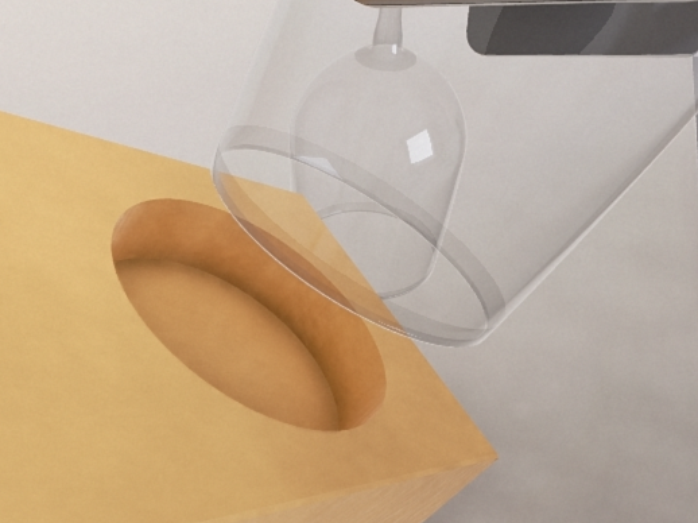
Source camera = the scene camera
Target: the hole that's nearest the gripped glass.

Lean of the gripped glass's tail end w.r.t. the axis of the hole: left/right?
Left
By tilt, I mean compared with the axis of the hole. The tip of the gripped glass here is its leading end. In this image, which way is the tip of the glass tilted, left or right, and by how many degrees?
Right, 5.5 degrees
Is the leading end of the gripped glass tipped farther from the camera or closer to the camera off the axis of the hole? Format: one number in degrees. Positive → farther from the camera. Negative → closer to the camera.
-1.2
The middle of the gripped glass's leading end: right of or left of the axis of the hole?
Right
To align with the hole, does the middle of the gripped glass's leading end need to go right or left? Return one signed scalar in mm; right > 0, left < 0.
-5.9
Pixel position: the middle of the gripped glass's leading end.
(356, 240)
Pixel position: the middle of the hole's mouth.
(261, 304)
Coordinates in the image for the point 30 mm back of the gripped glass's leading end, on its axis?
(466, 70)
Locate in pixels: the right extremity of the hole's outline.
(384, 400)
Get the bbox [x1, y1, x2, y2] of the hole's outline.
[111, 198, 386, 430]
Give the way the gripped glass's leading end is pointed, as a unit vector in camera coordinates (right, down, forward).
[-0.50, 0.73, 0.47]
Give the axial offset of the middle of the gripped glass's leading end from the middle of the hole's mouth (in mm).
20.2 mm
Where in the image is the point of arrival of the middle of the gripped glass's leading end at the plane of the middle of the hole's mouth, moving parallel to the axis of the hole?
(288, 325)
